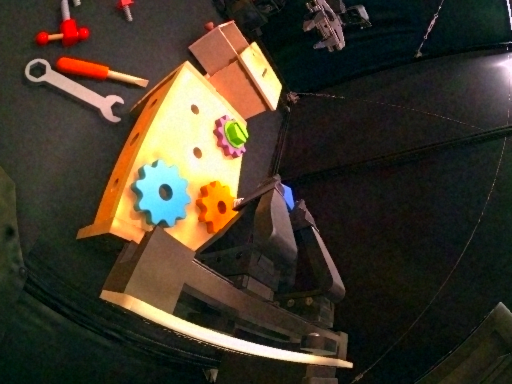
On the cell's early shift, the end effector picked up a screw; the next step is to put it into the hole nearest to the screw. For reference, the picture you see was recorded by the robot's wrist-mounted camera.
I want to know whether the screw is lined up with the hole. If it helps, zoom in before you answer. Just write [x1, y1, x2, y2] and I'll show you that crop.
[180, 160, 280, 260]
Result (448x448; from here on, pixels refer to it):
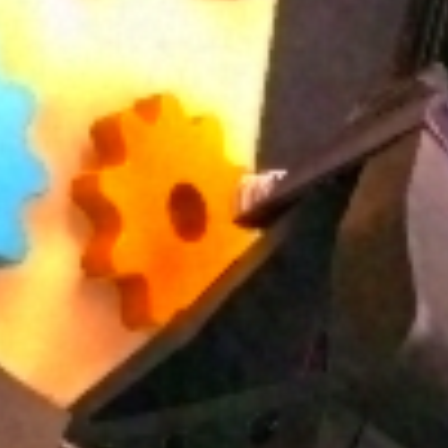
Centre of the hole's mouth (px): (188, 212)
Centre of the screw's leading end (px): (246, 201)
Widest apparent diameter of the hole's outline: 62 px
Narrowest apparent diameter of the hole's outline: 39 px
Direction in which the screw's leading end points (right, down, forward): [-0.66, 0.10, 0.74]
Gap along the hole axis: 16.1 mm
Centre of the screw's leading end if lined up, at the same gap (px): (246, 199)
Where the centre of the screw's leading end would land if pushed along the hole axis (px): (188, 213)

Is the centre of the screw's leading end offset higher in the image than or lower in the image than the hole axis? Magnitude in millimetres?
Lower, 0.2 mm

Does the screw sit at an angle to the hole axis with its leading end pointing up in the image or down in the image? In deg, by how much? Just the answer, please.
Up, 4°

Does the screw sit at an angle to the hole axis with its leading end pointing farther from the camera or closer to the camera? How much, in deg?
Farther, 17°

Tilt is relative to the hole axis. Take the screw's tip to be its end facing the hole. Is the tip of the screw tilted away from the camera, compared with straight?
Yes
